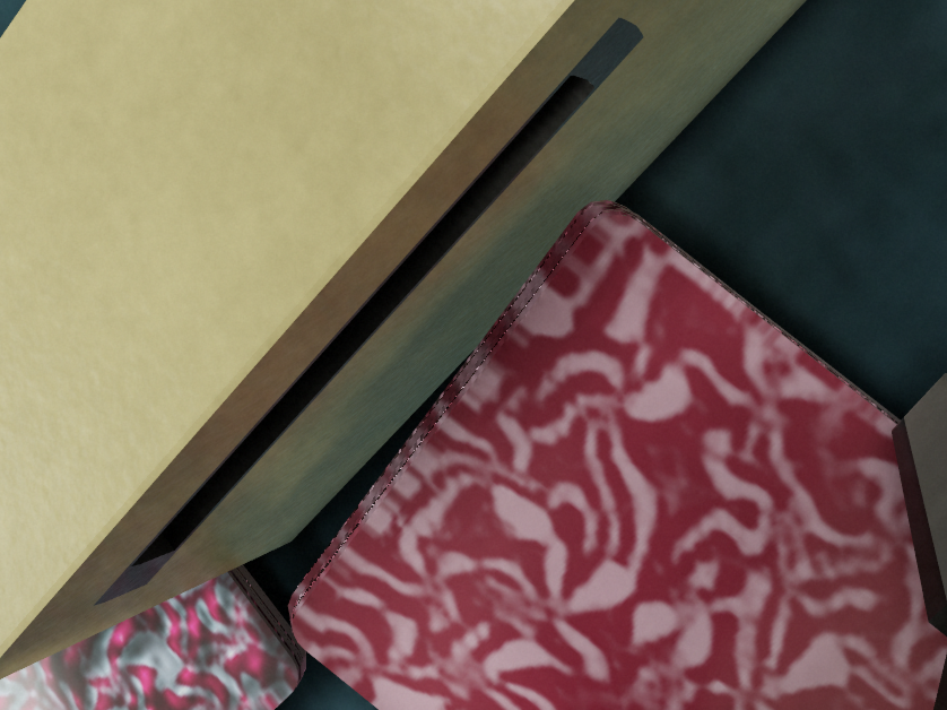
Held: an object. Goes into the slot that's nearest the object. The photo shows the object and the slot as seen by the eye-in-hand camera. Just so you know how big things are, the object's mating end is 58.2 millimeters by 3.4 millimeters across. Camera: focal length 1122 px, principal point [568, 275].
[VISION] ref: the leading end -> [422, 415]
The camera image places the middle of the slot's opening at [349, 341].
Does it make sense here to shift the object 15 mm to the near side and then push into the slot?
Not yet. Tilt the object's back end 11° left and 8° to the near side, pivoting on its leading end. Then make that move, and push it straight in.
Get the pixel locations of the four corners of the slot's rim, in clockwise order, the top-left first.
[571, 74], [598, 83], [175, 550], [128, 569]
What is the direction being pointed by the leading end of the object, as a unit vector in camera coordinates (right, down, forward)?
[-0.79, -0.62, 0.03]
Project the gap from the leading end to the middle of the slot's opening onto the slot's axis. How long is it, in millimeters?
6 mm
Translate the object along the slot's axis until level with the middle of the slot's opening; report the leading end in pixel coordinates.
[383, 369]
